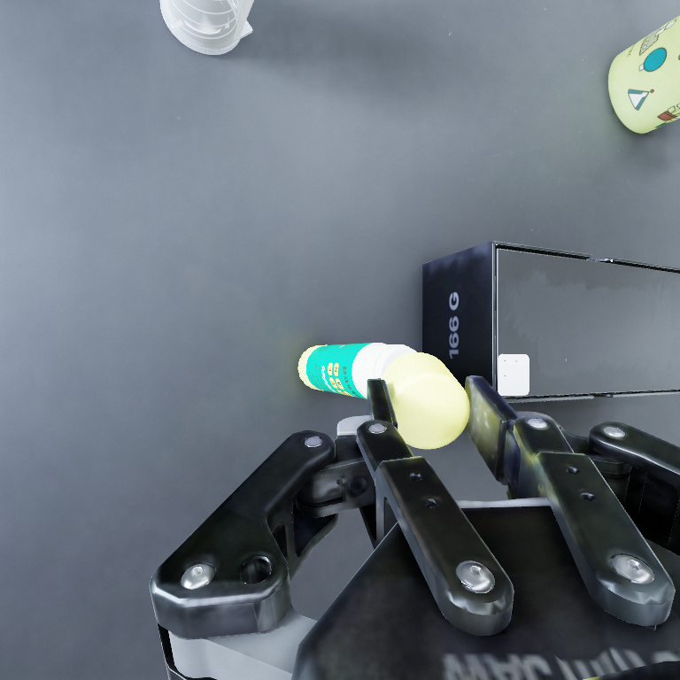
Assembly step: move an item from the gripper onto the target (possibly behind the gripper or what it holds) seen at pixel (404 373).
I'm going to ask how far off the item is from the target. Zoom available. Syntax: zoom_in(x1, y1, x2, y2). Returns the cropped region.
zoom_in(380, 300, 530, 450)
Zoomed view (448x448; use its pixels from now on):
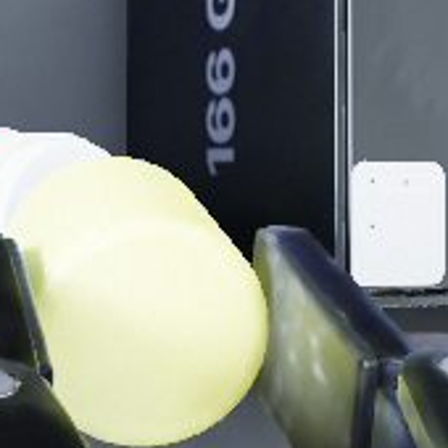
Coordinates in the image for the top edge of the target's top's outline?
(79, 138)
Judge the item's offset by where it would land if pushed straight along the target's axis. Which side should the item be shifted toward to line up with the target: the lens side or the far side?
the far side
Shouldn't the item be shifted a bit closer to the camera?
No
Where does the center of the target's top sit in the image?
(72, 219)
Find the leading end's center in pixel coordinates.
(106, 259)
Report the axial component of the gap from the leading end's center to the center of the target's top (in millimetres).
12
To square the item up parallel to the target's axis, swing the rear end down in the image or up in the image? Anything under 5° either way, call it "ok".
Up
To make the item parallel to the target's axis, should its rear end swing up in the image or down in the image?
Up
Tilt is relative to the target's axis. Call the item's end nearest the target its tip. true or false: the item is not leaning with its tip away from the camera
false
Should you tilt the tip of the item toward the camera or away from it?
toward
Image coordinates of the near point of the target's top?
(1, 212)
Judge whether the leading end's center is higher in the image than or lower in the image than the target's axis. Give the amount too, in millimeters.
5 mm lower
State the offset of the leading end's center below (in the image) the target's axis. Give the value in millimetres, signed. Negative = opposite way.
5
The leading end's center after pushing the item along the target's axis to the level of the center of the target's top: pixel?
(64, 254)
